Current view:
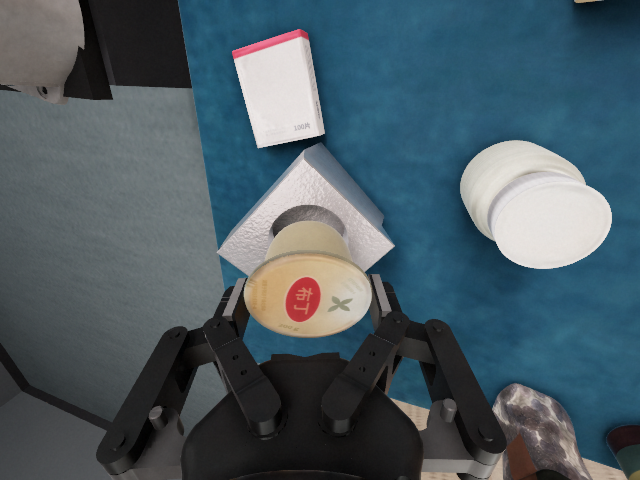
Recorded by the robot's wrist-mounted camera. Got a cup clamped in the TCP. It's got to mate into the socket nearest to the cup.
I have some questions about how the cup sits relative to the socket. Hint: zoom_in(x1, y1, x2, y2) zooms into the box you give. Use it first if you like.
zoom_in(210, 150, 390, 330)
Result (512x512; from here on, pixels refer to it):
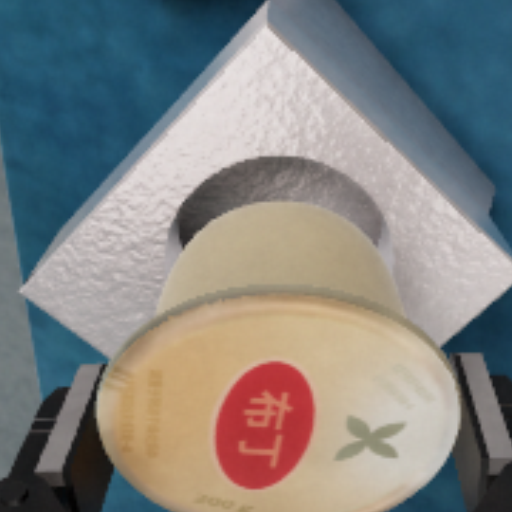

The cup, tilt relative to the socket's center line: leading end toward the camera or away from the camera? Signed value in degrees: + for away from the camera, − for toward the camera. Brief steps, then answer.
If it were straight, the cup would be seen about 26° from end-on
It's seen about 40° from end-on
Its back end leans 40 - 26 = 14° away from the camera, so its leading end points toward the camera
Final answer: -14

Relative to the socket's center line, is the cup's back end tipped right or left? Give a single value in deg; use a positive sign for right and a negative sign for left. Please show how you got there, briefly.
Leading end at (281, 282)
50 mm back along its center line: (280, 431)
If it were straight, that would be at (281, 389)
The difference has a component of 0.4 px left
At about 4.78 px/mm, that's 0.4 / 4.78 = 0.1 mm
Its back end leans asin(0.1 / 50) = 0° that way
Final answer: 0
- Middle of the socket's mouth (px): (279, 265)
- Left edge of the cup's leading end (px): (179, 282)
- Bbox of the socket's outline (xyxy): [164, 155, 393, 364]
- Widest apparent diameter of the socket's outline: 230 px
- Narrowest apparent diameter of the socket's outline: 208 px
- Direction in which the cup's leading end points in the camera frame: [-0.03, -0.61, 0.79]
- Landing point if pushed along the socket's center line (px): (281, 266)
